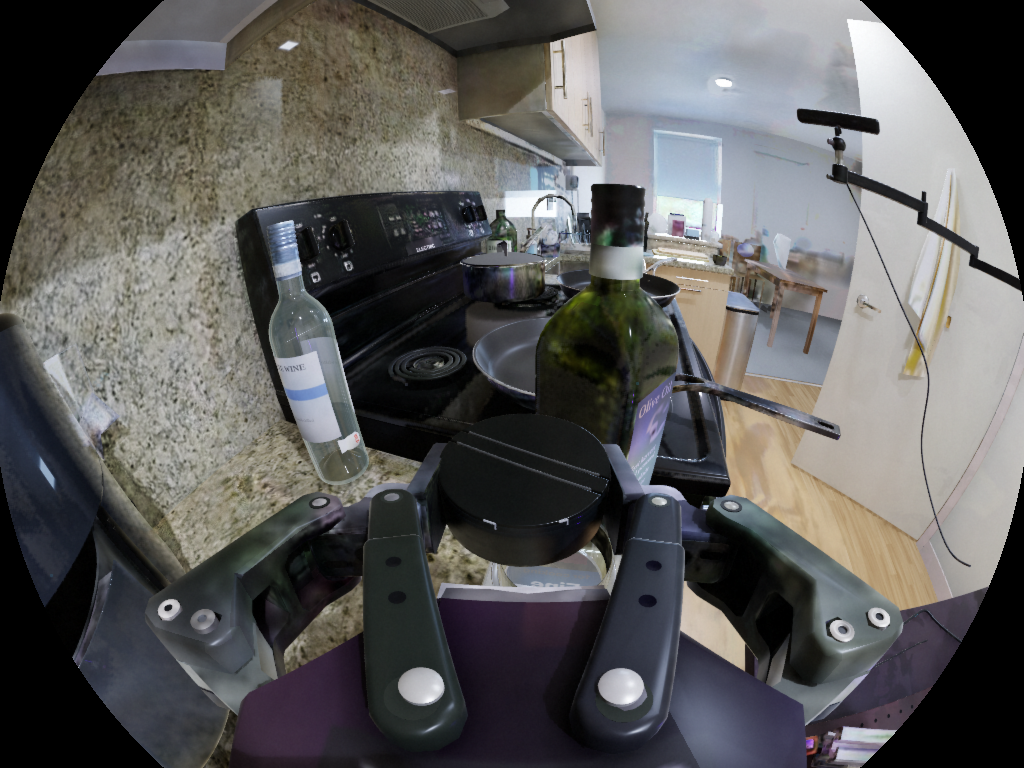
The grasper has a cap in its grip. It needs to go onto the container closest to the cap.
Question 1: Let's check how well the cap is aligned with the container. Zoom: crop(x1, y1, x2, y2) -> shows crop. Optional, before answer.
crop(330, 418, 680, 768)
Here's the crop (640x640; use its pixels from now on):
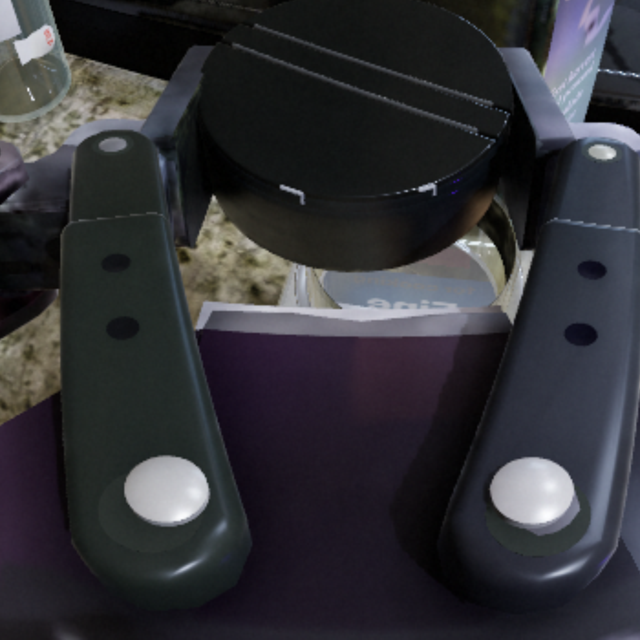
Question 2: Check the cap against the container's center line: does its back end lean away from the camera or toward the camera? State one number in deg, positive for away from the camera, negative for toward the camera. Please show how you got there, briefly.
If it were straight, the cap would be seen about 42° from end-on
It's seen about 44° from end-on
Its back end leans 44 - 42 = 2° away from the camera, so its lower end points toward the camera
Answer: +2
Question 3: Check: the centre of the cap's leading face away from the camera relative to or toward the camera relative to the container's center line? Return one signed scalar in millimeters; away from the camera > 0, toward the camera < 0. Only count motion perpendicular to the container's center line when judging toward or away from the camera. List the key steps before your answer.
Lower end at (354, 153), container at (413, 242)
Gap along the axis ≈ 35.7 mm
Pushed straight on, it lands at (355, 255)
Its miss has a component of 14.8 px toward the camera
Scale that way ≈ 3.47 px/mm
Offset = 14.8 / 3.47 = 4.3 mm
Answer: -4.3
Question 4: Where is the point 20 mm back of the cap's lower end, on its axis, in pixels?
(355, 74)
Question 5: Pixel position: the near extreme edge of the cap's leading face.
(342, 274)
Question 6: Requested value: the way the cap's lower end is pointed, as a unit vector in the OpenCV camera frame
[0.02, 0.89, 0.46]
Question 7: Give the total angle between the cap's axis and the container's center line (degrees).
1°
